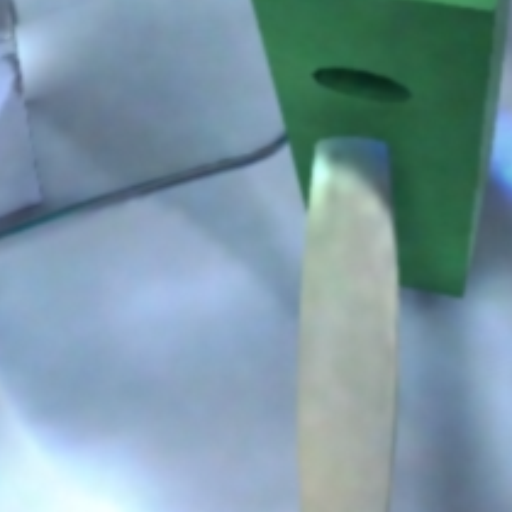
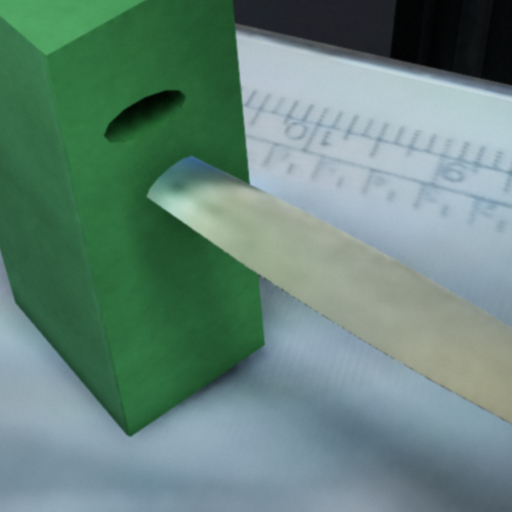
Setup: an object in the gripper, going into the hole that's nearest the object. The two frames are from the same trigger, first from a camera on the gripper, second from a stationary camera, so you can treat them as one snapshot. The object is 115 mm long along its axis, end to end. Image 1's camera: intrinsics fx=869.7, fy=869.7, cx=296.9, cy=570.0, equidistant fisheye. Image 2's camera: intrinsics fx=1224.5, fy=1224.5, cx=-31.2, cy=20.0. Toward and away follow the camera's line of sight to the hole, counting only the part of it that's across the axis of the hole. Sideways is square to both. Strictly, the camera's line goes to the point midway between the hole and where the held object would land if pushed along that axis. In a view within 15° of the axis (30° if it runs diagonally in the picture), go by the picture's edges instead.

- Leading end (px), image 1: [352, 144]
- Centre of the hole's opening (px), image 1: [362, 84]
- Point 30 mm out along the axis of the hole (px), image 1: [309, 276]
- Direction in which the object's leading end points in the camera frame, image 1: [0.03, -1.00, 0.07]
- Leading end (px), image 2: [171, 177]
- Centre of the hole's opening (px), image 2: [145, 116]
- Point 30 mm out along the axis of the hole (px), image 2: [298, 245]
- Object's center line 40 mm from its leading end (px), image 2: [437, 335]
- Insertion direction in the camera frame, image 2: [-0.50, -0.45, 0.74]
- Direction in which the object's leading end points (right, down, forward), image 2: [-0.66, -0.37, 0.65]
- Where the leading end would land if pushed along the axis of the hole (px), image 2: [147, 156]
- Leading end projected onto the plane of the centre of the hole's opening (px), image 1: [360, 114]
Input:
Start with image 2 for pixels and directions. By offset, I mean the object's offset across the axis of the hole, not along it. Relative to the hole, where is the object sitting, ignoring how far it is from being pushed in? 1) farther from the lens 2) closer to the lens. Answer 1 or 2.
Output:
1
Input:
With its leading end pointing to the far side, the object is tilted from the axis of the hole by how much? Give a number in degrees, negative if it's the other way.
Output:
-7
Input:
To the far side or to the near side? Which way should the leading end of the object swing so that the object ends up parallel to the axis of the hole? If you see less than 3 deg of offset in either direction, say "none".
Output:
Far side
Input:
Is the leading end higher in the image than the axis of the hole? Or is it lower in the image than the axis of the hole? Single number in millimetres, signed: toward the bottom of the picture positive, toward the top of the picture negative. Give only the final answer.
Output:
+4
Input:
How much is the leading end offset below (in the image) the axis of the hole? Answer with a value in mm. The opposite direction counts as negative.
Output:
+4
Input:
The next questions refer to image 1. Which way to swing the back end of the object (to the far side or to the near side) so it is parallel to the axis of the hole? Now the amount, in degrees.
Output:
Far side, 1 deg
